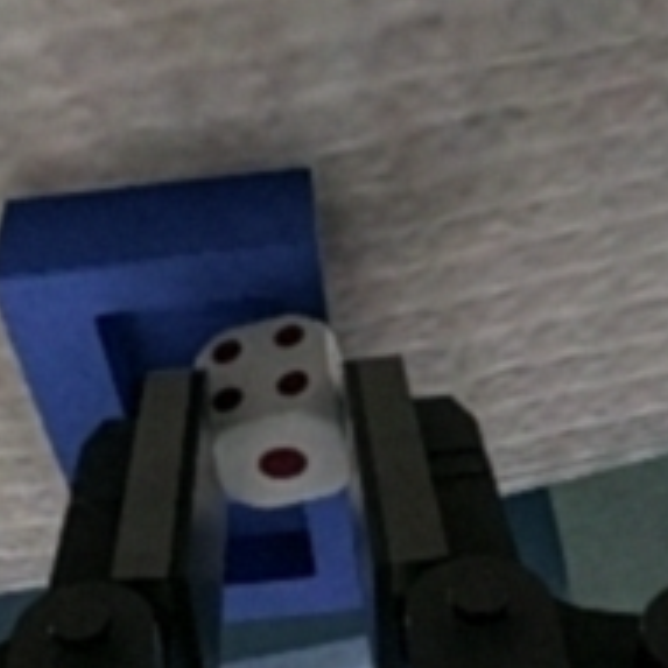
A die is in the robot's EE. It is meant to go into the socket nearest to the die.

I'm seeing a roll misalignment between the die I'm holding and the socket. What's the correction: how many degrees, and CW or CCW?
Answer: 10° CW
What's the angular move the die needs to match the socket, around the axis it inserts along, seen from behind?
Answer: 10 degrees clockwise
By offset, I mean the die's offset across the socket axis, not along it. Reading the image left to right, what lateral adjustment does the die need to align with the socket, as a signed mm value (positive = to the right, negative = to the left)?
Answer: -10 mm
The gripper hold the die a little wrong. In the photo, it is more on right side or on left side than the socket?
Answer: Right side
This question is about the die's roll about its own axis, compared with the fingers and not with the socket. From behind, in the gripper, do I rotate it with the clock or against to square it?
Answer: with
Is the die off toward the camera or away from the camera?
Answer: toward the camera
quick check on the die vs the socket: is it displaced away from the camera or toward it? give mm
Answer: toward the camera, 3 mm
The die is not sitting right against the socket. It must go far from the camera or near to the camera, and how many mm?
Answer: Far from the camera, by 3 mm.
